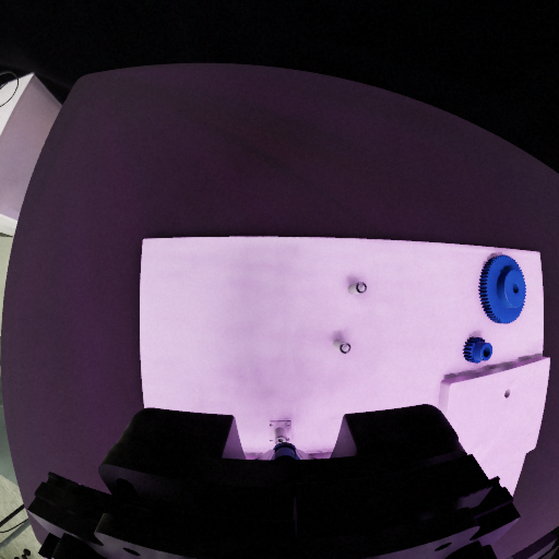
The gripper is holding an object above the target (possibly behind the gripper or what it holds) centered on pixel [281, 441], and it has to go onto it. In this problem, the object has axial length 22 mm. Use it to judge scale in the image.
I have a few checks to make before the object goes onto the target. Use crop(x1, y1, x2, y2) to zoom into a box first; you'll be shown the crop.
crop(240, 380, 350, 490)
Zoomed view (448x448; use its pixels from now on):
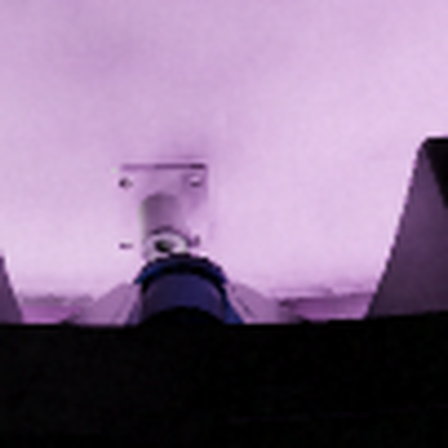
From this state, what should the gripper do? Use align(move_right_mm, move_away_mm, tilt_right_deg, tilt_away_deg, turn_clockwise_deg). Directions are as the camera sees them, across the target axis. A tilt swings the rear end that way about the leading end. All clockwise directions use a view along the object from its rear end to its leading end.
align(-1.4, 6.4, 4, -2, 0)
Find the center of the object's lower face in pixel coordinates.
(181, 291)
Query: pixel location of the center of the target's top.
(166, 250)
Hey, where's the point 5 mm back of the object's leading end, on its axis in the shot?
(181, 309)
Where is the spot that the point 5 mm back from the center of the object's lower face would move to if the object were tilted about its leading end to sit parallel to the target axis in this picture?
(183, 308)
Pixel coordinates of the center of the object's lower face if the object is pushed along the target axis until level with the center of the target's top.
(169, 216)
